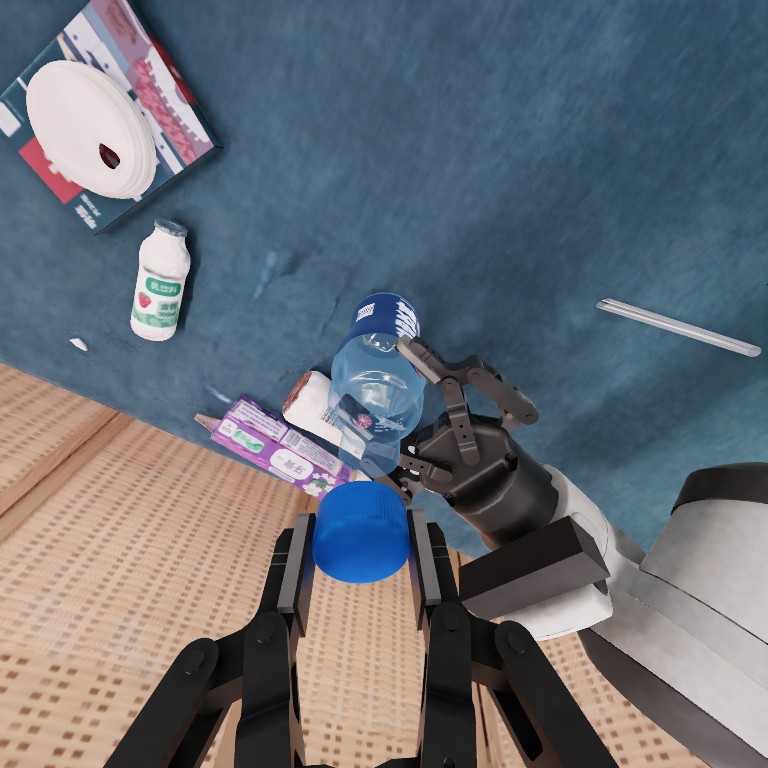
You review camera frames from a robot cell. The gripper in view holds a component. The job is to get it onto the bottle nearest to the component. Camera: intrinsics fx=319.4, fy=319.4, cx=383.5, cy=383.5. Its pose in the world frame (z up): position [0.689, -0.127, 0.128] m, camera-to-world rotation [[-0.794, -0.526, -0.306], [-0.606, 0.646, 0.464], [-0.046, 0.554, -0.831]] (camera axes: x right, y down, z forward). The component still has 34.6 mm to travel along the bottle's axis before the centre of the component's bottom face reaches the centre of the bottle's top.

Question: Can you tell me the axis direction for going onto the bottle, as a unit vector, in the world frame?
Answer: [0.00, 0.00, -1.00]
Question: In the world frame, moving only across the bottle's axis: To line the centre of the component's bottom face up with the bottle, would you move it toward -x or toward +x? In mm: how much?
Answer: 0 mm
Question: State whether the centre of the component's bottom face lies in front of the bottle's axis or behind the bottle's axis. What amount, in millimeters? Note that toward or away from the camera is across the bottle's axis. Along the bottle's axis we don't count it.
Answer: behind, 1 mm
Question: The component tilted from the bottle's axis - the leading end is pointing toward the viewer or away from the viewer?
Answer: away
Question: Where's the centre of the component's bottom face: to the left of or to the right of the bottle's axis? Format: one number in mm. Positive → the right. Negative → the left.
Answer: 0
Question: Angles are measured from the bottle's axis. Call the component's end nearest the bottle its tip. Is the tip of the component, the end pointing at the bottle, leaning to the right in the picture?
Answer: No
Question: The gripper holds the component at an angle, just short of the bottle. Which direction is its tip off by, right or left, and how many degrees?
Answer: Left, 5 degrees
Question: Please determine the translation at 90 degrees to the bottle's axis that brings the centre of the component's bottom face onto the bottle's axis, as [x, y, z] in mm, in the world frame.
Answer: [0.2, -0.5, 0.0]
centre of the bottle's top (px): x=368, y=457
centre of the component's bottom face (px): x=362, y=514
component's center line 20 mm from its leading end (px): x=361, y=553
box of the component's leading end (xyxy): [317, 480, 405, 544]
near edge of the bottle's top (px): x=371, y=434
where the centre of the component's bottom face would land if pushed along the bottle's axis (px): x=368, y=458
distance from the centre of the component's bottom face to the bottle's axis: 1 mm
